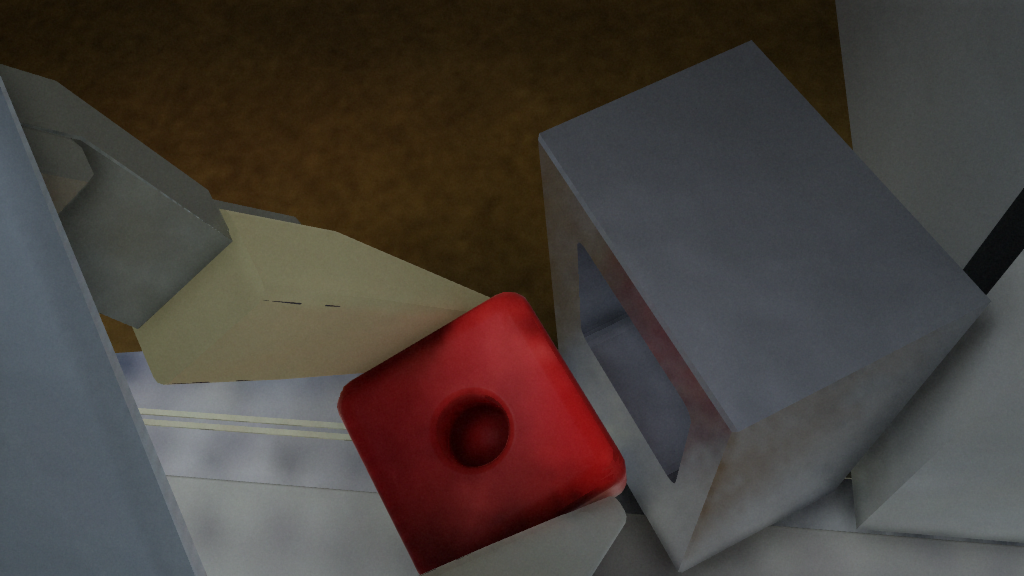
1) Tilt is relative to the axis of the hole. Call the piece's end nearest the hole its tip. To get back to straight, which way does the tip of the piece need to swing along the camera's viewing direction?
Away from the camera
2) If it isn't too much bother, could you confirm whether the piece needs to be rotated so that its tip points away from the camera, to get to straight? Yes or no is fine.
Yes
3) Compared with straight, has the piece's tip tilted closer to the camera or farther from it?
Closer to the camera.
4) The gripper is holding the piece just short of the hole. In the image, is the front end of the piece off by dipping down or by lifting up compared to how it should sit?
up
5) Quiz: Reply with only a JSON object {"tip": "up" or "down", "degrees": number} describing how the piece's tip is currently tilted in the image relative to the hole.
{"tip": "up", "degrees": 5}
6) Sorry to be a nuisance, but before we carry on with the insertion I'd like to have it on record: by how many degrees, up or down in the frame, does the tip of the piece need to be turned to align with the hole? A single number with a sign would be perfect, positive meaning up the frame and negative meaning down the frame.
-5°
